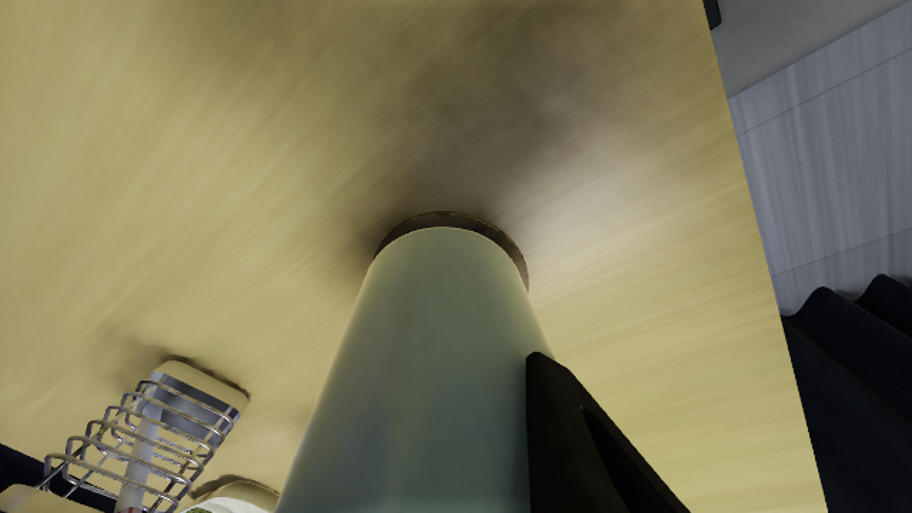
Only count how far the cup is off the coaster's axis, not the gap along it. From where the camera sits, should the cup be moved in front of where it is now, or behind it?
behind

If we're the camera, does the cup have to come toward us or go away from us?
away from us

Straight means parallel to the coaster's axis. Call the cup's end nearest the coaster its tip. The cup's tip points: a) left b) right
a

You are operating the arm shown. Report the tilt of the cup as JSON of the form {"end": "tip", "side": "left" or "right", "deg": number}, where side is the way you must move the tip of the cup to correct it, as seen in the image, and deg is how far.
{"end": "tip", "side": "right", "deg": 8.6}

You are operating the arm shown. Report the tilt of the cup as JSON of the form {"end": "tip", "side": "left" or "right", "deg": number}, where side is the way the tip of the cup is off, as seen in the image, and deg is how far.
{"end": "tip", "side": "left", "deg": 8.6}

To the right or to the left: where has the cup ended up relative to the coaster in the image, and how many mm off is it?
To the left, 1.6 mm

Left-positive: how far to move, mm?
-1.6 mm

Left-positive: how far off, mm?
1.6 mm
